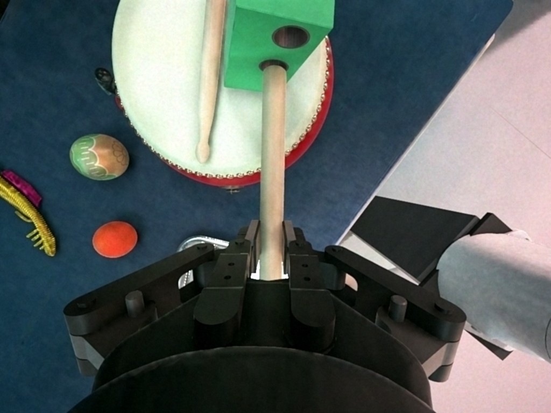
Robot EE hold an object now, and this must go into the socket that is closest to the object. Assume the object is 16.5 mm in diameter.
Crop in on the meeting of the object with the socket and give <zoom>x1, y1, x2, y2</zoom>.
<zoom>190, 30, 330, 170</zoom>
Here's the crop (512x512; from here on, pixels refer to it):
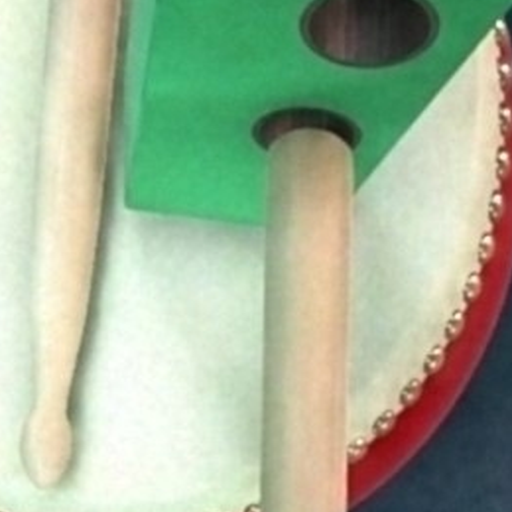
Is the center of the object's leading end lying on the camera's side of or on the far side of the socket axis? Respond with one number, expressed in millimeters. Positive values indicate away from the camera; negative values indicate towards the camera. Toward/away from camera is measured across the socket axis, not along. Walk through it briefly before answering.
Leading end at (310, 145), socket at (306, 135)
Gap along the axis ≈ 5.2 mm
Pushed straight in, it lands at (310, 116)
Its miss has a component of 19.6 px towards the camera
Scale that way ≈ 2.54 px/mm
Offset = 19.6 / 2.54 = 7.7 mm
Final answer: -7.7
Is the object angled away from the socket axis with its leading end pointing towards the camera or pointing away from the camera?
away
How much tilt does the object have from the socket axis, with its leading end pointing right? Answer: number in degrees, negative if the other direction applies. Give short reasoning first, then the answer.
Leading end at (310, 145)
50 mm back along its center line: (304, 410)
If it were straight, that would be at (303, 415)
The difference has a component of 0.9 px right
At about 5.12 px/mm, that's 0.9 / 5.12 = 0.2 mm
Its back end leans asin(0.2 / 50) = 0° that way
Final answer: 0
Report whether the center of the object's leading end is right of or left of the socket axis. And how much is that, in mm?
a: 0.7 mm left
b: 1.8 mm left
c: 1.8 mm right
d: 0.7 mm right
d
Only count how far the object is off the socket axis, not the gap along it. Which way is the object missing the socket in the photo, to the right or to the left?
It's missing it to the right.
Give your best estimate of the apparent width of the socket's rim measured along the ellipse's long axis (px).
96
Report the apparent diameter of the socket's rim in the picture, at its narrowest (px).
46
